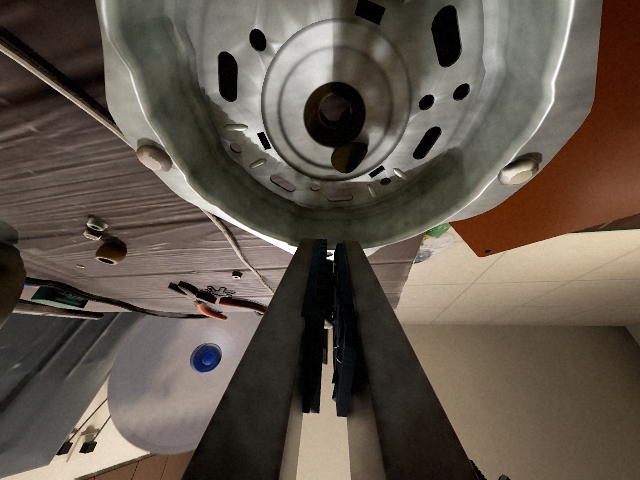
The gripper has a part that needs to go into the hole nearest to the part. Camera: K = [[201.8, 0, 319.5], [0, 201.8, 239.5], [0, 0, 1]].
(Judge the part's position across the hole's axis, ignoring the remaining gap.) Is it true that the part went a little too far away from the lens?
No

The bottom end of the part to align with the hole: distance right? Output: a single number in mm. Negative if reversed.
-0.5

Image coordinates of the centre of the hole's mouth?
(327, 254)

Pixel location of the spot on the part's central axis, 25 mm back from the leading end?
(326, 324)

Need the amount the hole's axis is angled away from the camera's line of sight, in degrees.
60°

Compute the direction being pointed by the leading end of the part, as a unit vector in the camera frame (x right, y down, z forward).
[0.06, -0.85, 0.53]

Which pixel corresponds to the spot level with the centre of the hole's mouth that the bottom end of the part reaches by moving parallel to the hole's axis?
(328, 250)
